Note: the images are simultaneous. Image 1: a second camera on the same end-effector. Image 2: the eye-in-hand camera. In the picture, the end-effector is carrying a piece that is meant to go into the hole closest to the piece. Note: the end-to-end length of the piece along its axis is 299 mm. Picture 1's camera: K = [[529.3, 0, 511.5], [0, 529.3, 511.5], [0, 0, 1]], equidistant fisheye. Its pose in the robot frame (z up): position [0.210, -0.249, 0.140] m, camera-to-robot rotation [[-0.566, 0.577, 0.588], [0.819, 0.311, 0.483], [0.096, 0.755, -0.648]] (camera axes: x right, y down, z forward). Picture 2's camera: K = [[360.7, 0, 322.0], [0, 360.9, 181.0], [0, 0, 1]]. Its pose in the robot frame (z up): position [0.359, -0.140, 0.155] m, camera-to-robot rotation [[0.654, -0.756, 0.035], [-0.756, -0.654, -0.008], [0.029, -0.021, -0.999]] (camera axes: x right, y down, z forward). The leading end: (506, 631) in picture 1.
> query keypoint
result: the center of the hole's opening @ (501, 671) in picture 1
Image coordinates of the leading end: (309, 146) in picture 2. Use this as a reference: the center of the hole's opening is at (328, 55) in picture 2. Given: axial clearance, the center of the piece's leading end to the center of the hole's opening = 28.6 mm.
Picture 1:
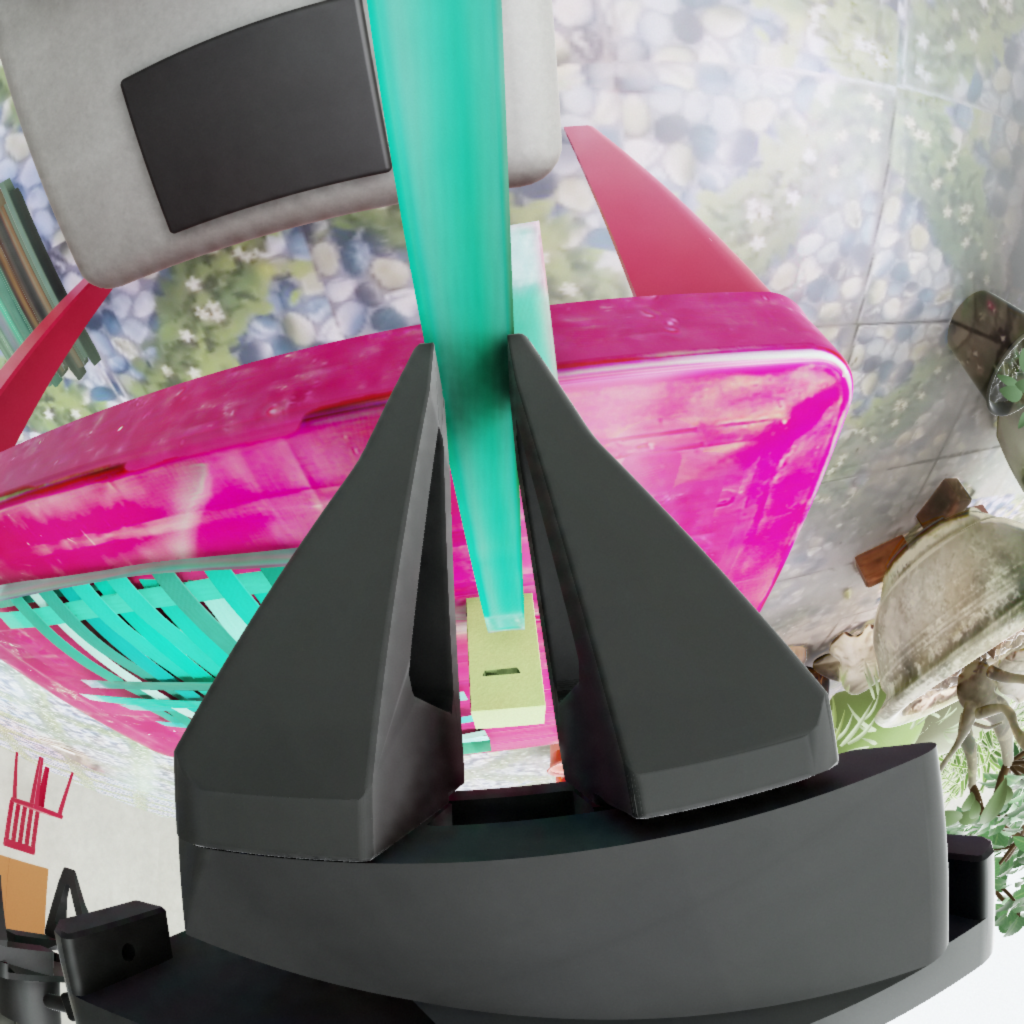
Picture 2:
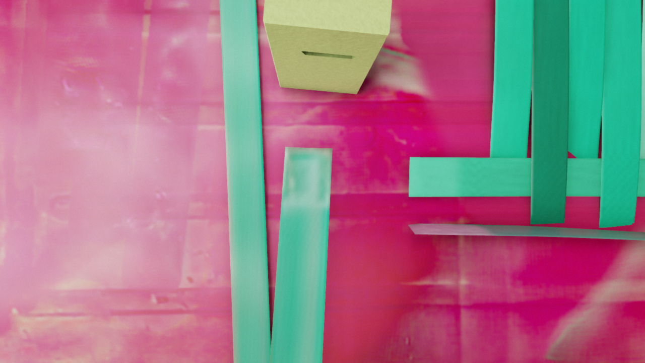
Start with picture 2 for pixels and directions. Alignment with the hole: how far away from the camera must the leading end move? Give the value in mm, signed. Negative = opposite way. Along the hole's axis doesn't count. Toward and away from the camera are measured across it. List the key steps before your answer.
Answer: Picture 2: leading end at (309, 146), hole at (328, 55)
Picture 1: leading end at (506, 631), hole at (501, 671)
Let g be the gap along the axis, d the offset away from picture 2's camera, and s the offset to the right in picture 2
s ≈ -4.0 mm
In picture 2 it looks 28.9 mm out along the axis: 0.94 g + 0.35 d + 0.01 s = 28.9
In picture 1 it looks 16.8 mm out along the axis: 0.4 g + 0.92 d + 0.02 s = 16.8
Solving: g = 28.6 mm, d = 5.9 mm
Answer: -5.9

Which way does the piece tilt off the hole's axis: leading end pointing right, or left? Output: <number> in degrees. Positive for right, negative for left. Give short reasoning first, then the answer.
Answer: Leading end at (309, 146)
50 mm back along its center line: (298, 305)
If it were straight, that would be at (296, 299)
The difference has a component of 2.8 px right
At about 3.17 px/mm, that's 2.8 / 3.17 = 0.9 mm
Its back end leans asin(0.9 / 50) = 1° that way, so its leading end points left
Answer: -1

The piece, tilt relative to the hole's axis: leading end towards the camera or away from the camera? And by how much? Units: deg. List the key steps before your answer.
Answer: Leading end at (309, 146)
50 mm back along its center line: (298, 305)
If it were straight, that would be at (296, 299)
The difference has a component of 7.7 px towards the camera
At about 1.0 px/mm, that's 7.7 / 1.0 = 7.7 mm
Its back end leans asin(7.7 / 50) = 9° that way, so its leading end points away from the camera
Answer: away, 9°

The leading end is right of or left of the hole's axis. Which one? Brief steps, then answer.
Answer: Leading end at (309, 146), hole at (328, 55)
Gap along the axis ≈ 28.6 mm
Pushed straight in, it lands at (315, 61)
Its miss has a component of 12.5 px left
Scale that way ≈ 3.09 px/mm
Offset = 12.5 / 3.09 = 4.0 mm
Answer: left
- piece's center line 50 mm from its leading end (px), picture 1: (500, 583)
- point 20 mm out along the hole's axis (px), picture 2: (323, 118)
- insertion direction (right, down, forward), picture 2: [0.08, -1.00, 0.02]
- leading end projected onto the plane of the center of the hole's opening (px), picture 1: (508, 659)
